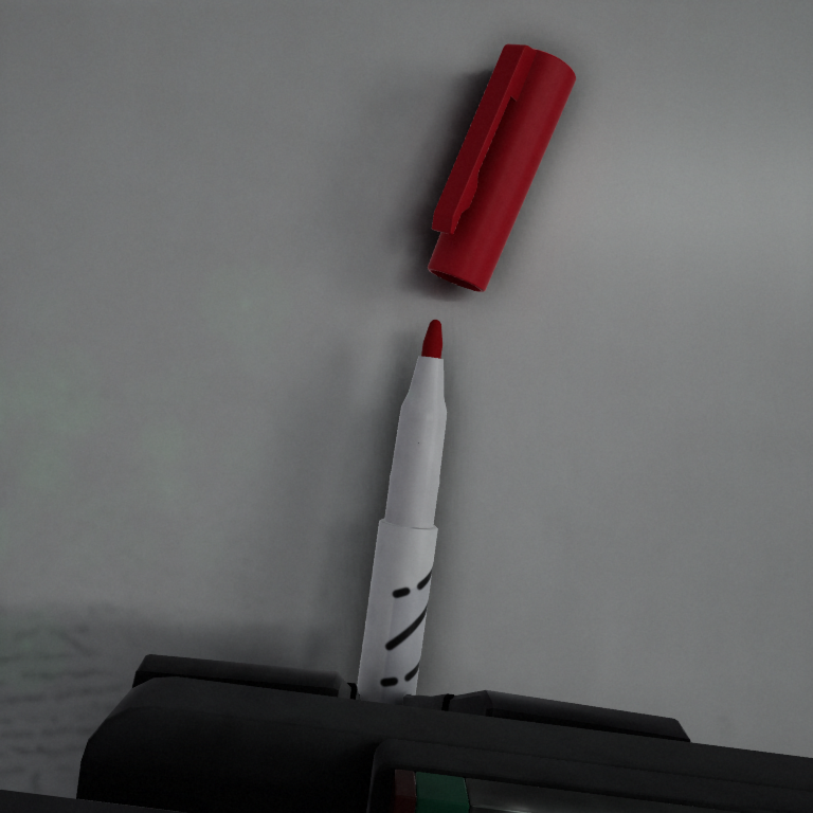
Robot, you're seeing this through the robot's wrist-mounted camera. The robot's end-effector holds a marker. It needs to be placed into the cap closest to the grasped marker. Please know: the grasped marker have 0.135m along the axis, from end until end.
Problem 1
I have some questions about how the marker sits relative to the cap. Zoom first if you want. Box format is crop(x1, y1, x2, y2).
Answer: crop(290, 240, 560, 510)
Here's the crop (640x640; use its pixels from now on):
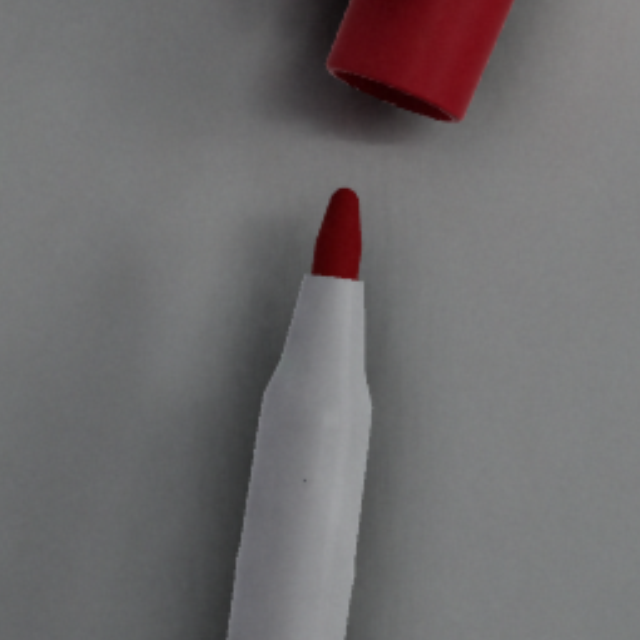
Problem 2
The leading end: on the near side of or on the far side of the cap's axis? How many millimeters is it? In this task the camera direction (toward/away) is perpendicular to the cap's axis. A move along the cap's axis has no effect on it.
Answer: Near side, 3 mm
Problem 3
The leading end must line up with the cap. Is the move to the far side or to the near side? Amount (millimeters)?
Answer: Far side, 3 mm
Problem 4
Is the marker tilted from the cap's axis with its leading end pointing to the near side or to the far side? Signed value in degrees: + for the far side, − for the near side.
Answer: 2.0
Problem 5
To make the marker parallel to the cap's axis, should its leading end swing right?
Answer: Yes
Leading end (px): [346, 187]
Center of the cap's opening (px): [392, 95]
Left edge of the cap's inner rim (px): [333, 71]
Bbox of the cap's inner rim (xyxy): [333, 70, 452, 120]
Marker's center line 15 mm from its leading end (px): [318, 393]
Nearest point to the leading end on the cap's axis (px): [353, 193]
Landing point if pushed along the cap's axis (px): [386, 88]
